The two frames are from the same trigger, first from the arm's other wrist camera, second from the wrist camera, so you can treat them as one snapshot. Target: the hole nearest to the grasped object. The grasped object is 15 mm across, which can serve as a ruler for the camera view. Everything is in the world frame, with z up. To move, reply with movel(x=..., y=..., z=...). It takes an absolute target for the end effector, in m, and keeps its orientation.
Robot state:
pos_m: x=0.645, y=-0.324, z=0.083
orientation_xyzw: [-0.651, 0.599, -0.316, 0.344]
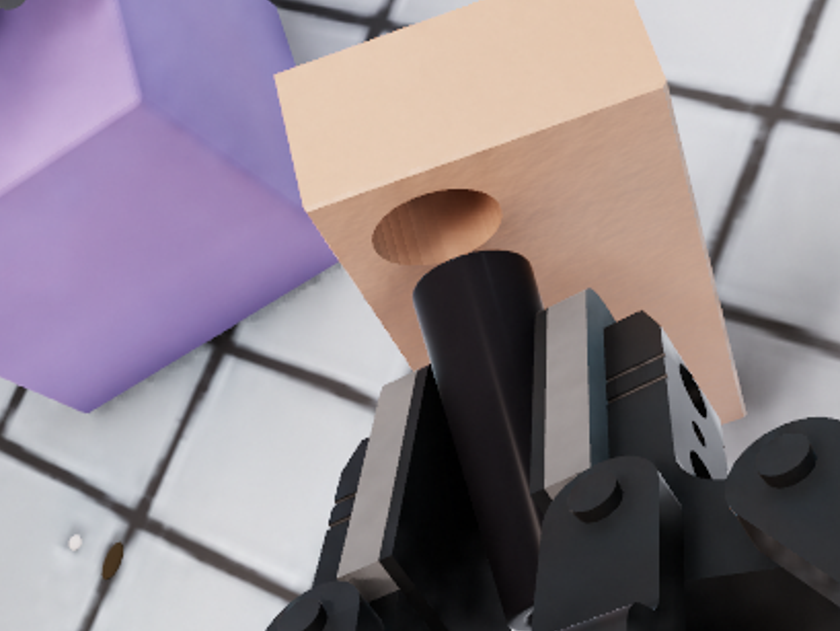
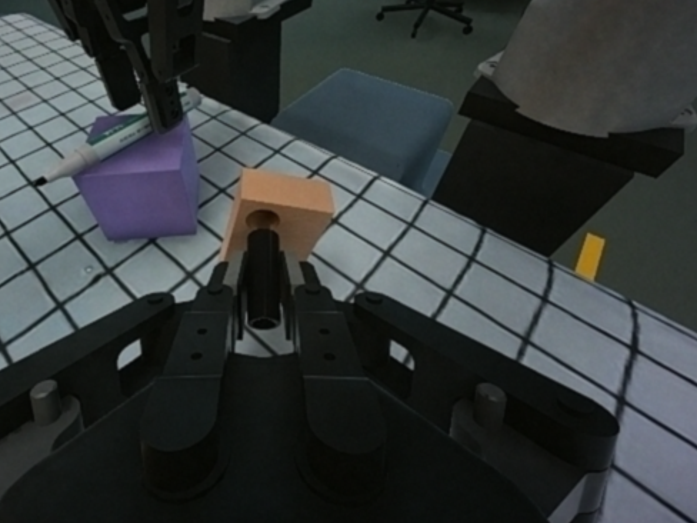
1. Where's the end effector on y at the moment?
-0.324
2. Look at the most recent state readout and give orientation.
[-0.651, 0.599, -0.316, 0.344]
